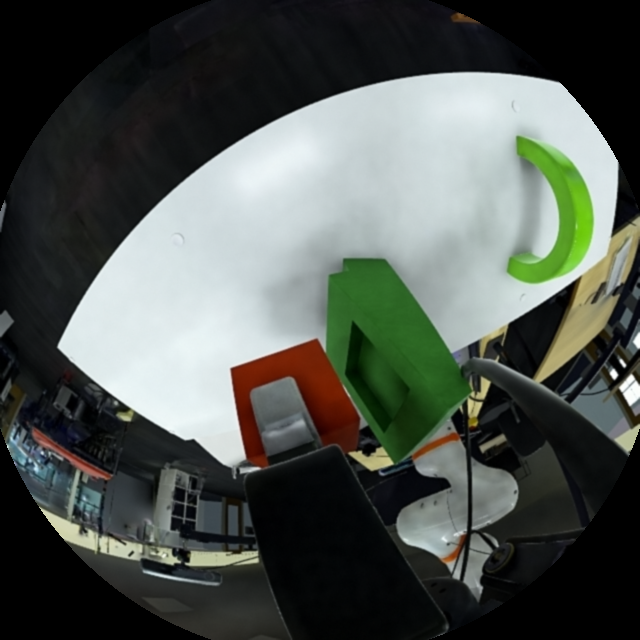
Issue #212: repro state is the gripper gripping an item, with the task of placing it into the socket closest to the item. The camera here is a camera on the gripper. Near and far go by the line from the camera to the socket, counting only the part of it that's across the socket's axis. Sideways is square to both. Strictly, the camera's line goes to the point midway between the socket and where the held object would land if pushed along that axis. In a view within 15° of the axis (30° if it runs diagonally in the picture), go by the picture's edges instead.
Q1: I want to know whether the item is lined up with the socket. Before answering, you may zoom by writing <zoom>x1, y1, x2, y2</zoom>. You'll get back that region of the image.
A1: <zoom>190, 230, 460, 500</zoom>
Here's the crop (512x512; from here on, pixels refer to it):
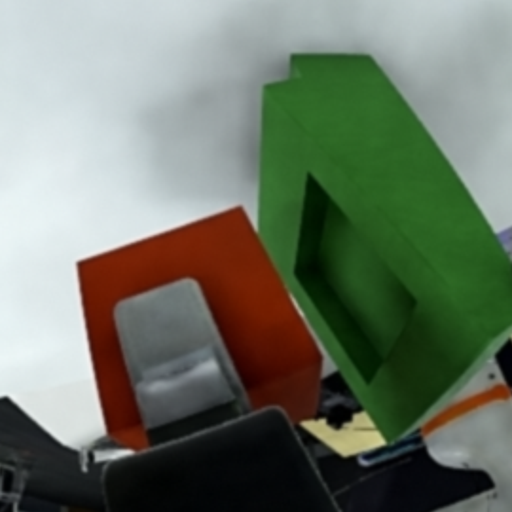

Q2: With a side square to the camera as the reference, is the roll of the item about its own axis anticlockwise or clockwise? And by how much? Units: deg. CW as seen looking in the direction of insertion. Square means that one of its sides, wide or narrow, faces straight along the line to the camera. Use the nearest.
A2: anticlockwise, 27°

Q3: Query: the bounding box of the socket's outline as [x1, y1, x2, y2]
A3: [293, 169, 417, 386]

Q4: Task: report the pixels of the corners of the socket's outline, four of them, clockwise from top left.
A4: [307, 169], [417, 301], [368, 386], [293, 273]

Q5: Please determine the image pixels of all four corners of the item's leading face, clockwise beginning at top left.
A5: [242, 203], [324, 357], [316, 415], [257, 294]

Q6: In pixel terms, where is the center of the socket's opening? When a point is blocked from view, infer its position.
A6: [341, 285]

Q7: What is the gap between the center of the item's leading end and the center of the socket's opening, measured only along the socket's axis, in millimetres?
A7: 22.1 mm

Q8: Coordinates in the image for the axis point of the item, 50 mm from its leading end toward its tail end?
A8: [122, 374]

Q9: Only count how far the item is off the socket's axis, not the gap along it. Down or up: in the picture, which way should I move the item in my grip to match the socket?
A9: up

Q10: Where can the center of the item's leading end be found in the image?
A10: [282, 318]

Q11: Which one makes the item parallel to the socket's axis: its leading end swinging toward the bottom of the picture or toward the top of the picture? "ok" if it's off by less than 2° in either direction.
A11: ok

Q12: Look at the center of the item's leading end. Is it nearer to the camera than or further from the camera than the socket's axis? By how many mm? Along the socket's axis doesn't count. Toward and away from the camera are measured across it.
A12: nearer, 0.5 mm

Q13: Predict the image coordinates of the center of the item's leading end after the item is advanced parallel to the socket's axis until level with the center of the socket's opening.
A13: [344, 291]

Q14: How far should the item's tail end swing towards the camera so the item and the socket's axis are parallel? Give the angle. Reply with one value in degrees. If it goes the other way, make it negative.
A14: +8

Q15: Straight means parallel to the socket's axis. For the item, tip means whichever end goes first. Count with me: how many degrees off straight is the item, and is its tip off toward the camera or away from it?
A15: 8 degrees, toward the camera.

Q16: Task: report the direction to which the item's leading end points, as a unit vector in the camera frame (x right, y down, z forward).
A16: [0.93, -0.31, 0.20]

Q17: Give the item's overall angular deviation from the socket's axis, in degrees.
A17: 8°
